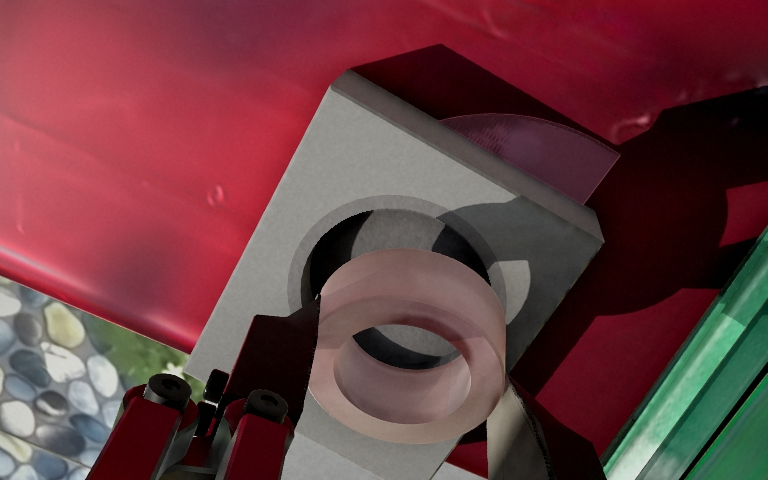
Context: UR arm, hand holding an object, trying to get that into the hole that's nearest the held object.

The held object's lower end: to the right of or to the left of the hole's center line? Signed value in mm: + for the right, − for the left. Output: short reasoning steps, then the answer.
Leading end at [410, 323], hole at [395, 300]
Gap along the axis ≈ 11.2 mm
Pushed straight in, it lands at [415, 301]
Its miss has a component of 20.0 px to the right
Scale that way ≈ 4.26 px/mm
Offset = 20.0 / 4.26 = 4.7 mm
So: 4.7
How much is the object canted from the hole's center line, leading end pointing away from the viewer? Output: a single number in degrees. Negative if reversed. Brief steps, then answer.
Leading end at [410, 323]
10 mm back along its center line: [405, 354]
If it were straight, that would be at [404, 345]
The difference has a component of 9.8 px away from the viewer
At about 4.15 px/mm, that's 9.8 / 4.15 = 2.4 mm
Its back end leans asin(2.4 / 10) = 14° that way, so its leading end points toward the viewer
So: -14
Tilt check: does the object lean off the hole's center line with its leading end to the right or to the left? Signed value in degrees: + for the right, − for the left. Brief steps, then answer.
Leading end at [410, 323]
10 mm back along its center line: [405, 354]
If it were straight, that would be at [404, 345]
The difference has a component of 2.8 px to the right
At about 4.75 px/mm, that's 2.8 / 4.75 = 0.6 mm
Its back end leans asin(0.6 / 10) = 3° that way, so its leading end points to the left
So: -3
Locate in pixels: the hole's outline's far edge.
[373, 380]
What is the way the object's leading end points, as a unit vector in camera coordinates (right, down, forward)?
[0.13, -0.58, 0.81]
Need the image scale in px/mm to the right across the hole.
4.3
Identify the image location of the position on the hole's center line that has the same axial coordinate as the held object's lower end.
[388, 321]
